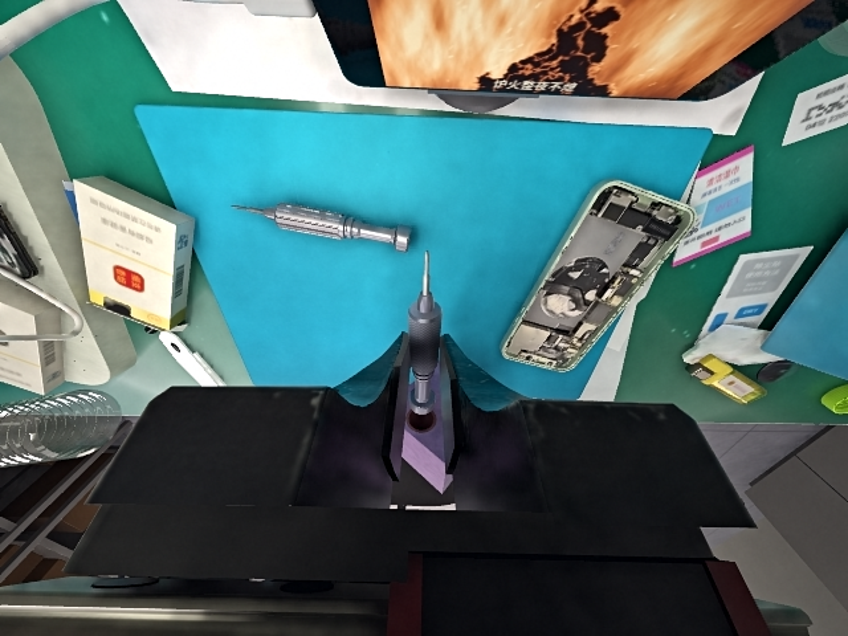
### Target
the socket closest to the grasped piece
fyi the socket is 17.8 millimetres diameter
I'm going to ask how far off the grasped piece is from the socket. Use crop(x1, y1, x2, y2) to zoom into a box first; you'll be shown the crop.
crop(330, 310, 490, 470)
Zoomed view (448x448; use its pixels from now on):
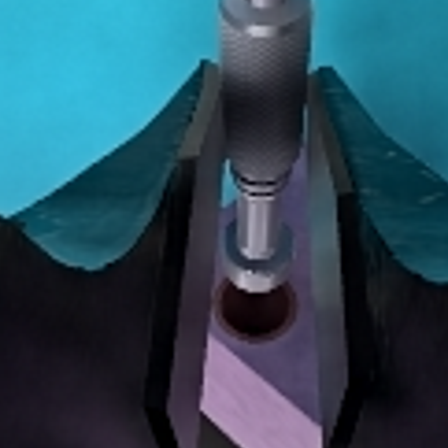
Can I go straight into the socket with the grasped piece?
No. Swing the grasped piece's back end 9° away from the viewer, pivoting on its leading end. Then push it straight in.
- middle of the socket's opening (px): (255, 304)
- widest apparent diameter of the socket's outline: 70 px
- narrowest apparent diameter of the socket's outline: 61 px
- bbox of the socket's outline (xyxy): [219, 274, 290, 335]
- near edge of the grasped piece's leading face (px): (255, 293)
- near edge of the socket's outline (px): (253, 335)
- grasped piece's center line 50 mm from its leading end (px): (262, 126)
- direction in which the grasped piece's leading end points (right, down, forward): [-0.02, 0.73, 0.68]
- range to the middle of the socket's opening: 20.5 cm
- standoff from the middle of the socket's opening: 17.4 mm
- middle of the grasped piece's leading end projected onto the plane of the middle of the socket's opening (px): (255, 304)
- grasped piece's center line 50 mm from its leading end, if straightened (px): (266, 99)
